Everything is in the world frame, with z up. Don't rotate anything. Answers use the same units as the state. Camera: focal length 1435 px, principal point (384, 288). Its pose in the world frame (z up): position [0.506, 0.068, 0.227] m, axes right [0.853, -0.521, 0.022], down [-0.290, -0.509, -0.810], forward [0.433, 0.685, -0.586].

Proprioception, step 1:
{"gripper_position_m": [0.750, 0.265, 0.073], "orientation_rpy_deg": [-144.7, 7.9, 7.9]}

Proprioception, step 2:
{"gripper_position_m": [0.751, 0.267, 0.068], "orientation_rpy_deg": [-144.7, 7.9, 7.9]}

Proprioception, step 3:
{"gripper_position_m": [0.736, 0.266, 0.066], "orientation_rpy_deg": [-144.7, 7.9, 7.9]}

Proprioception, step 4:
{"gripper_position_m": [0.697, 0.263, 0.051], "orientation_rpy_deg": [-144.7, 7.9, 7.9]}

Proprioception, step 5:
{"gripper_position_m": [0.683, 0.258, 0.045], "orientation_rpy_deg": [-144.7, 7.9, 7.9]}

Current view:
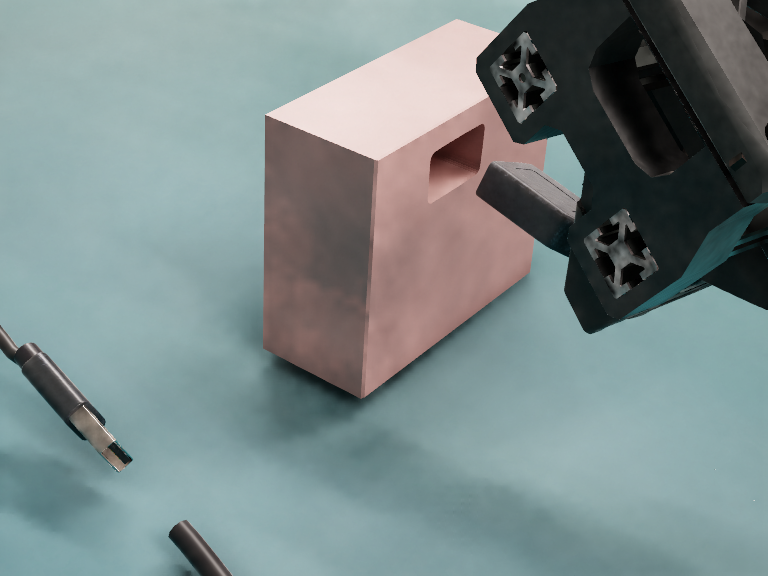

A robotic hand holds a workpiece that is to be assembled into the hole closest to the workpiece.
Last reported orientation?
[-144.7, 7.9, 7.9]

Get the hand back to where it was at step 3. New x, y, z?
[0.736, 0.266, 0.066]

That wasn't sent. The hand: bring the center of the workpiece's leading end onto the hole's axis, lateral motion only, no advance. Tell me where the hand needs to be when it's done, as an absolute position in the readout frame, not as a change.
[0.685, 0.259, 0.043]

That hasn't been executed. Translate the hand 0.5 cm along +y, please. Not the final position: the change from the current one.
[0.000, 0.005, 0.000]
